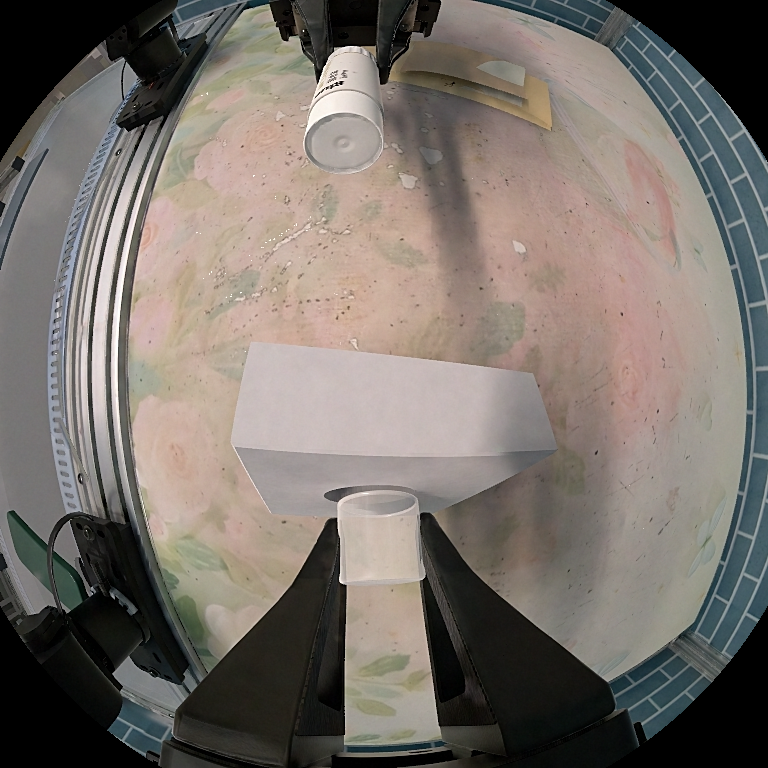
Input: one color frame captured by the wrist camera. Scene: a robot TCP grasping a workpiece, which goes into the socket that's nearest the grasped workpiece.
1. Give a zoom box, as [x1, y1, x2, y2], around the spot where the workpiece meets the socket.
[290, 440, 460, 610]
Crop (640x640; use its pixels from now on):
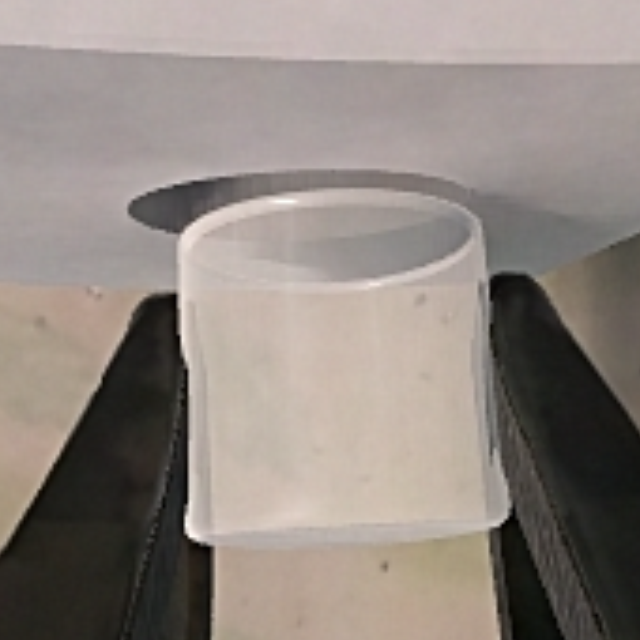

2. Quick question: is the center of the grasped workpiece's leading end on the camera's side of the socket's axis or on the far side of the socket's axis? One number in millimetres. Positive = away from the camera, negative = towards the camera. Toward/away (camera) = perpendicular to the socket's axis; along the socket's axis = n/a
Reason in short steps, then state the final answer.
Leading end at [330, 242], socket at [298, 210]
Gap along the axis ≈ 2.4 mm
Pushed straight in, it lands at [329, 214]
Its miss has a component of 5.8 px away from the camera
Scale that way ≈ 2.34 px/mm
Offset = 5.8 / 2.34 = 2.5 mm
Answer: 2.5

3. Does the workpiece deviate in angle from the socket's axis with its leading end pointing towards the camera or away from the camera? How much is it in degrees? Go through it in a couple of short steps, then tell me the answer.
If it were straight, the workpiece would be seen about 80° from end-on
It's seen about 71° from end-on
Its tail end leans 80 - 71 = 9° towards the camera, so its leading end points away from the camera
Answer: away, 9°

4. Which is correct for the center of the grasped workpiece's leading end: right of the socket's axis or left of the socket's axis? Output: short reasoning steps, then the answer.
Leading end at [330, 242], socket at [298, 210]
Gap along the axis ≈ 2.4 mm
Pushed straight in, it lands at [329, 214]
Its miss has a component of 30.1 px right
Scale that way ≈ 11.9 px/mm
Offset = 30.1 / 11.9 = 2.5 mm
Answer: right

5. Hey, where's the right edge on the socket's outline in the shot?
[468, 199]

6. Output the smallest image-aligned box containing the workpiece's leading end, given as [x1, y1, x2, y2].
[179, 188, 480, 284]

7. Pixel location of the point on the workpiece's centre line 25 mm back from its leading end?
[348, 532]

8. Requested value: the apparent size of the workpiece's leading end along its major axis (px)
302 px

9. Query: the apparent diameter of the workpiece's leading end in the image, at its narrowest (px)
96 px
